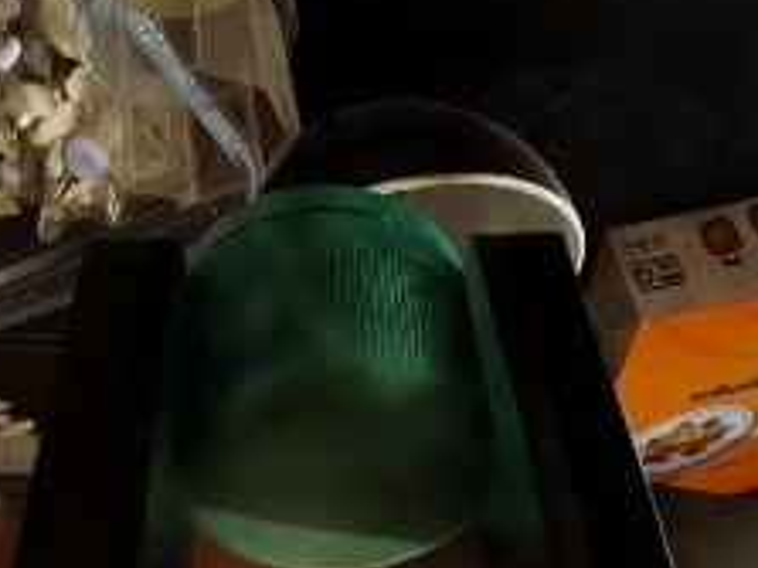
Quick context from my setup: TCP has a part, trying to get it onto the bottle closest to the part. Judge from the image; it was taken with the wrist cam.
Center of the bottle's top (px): (196, 138)
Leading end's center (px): (323, 297)
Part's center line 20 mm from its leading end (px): (332, 478)
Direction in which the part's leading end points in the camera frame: [-0.11, -0.51, 0.86]
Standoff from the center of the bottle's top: 19.0 mm
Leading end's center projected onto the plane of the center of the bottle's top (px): (292, 138)
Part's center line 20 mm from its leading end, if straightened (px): (369, 507)

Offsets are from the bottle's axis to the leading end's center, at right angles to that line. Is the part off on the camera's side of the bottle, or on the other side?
the other side

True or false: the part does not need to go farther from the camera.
True

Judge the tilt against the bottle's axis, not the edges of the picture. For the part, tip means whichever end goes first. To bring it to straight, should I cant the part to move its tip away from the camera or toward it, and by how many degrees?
Tip toward the camera, 16°

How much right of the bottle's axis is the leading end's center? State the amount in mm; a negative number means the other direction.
9.4

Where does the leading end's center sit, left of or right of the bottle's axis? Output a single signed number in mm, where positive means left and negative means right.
-9.4

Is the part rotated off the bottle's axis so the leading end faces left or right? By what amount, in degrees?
Right, 7 degrees

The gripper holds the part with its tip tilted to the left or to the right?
The tip is tilted to the right.
